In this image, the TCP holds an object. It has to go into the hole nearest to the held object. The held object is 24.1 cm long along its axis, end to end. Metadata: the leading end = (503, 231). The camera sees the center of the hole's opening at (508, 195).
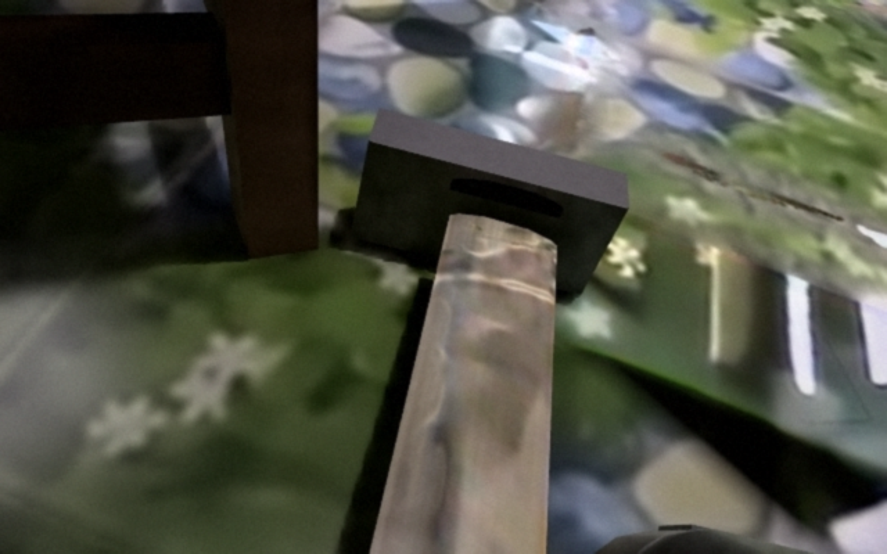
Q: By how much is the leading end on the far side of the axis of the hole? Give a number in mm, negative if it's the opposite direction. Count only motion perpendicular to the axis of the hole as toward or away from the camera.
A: 13
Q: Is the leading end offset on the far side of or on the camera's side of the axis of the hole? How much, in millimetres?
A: far side, 13 mm
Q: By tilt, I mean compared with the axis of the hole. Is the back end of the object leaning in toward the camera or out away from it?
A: toward
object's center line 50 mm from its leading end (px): (493, 303)
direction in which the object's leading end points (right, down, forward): [0.13, -0.58, 0.81]
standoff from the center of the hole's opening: 8 mm
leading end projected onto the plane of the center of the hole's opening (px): (504, 218)
